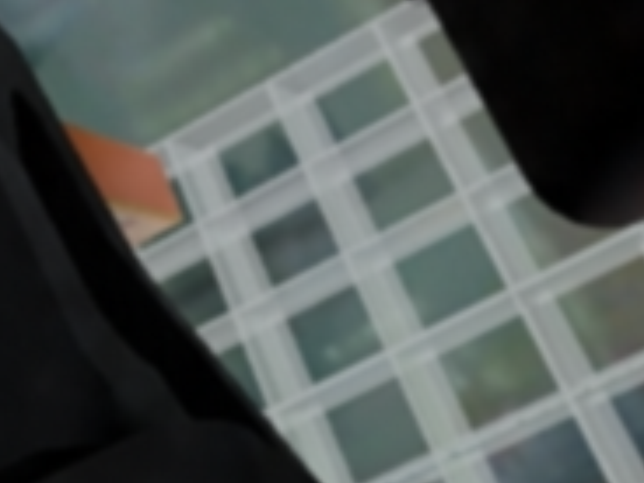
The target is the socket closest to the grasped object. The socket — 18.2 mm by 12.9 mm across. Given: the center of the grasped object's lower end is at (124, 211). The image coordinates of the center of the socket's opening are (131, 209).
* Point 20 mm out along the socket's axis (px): (69, 196)
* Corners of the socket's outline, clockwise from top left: (71, 198), (162, 145), (194, 221), (99, 275)
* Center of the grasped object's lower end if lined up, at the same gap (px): (127, 208)

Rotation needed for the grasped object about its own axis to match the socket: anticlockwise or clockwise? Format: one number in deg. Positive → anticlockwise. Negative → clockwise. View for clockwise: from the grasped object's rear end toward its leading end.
1.6
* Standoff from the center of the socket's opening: 1 mm
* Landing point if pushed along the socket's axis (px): (128, 211)
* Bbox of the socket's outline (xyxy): [71, 145, 194, 275]
